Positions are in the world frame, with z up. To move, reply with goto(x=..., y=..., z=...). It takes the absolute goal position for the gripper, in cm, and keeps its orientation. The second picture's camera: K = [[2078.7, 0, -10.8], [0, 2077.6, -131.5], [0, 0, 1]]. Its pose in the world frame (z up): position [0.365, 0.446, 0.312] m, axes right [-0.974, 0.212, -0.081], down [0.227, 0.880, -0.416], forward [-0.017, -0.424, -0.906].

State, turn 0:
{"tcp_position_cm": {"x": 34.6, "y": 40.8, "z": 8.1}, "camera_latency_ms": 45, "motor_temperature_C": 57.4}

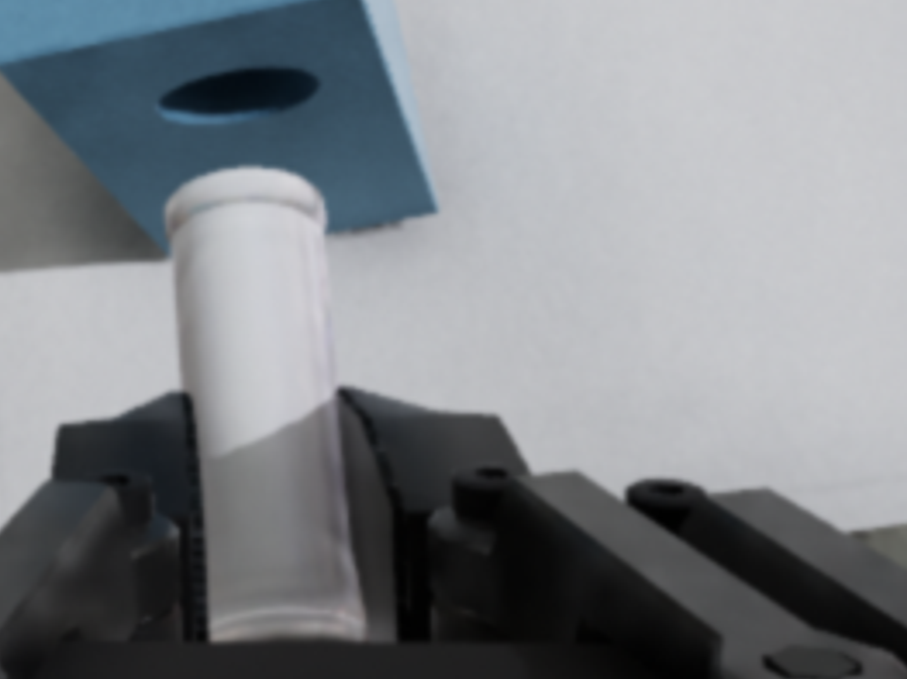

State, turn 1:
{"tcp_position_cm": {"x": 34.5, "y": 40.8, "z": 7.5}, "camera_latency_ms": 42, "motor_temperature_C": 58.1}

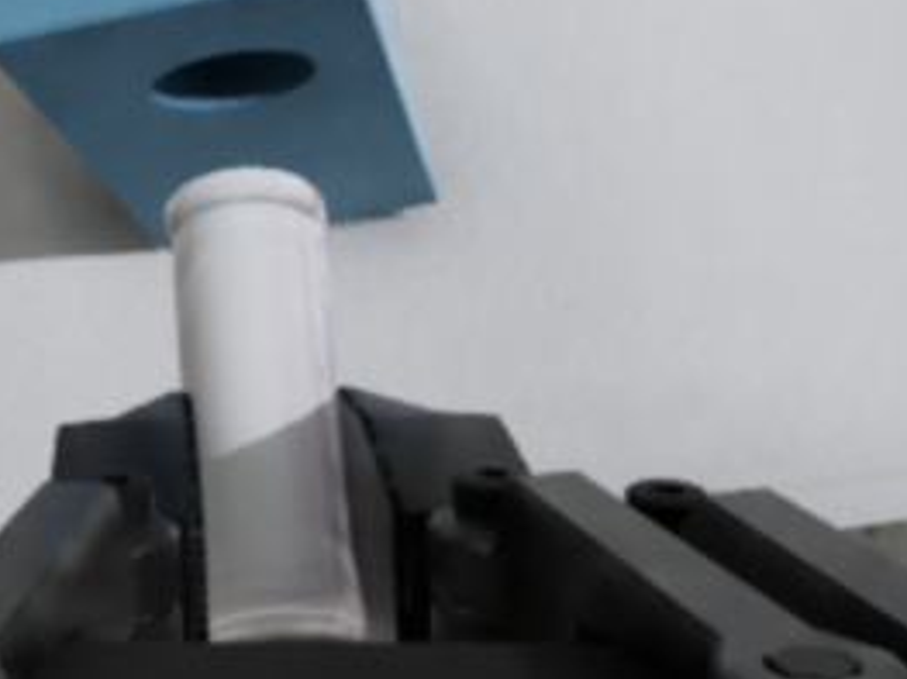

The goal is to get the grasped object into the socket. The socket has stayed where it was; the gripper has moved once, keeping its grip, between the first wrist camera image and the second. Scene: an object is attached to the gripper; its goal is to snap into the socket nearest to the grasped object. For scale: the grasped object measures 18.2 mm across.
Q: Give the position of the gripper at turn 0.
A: {"x": 34.6, "y": 40.8, "z": 8.1}
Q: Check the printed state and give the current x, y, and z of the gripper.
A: {"x": 34.5, "y": 40.8, "z": 7.5}
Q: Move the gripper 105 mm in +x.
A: goto(x=45.0, y=40.8, z=7.5)
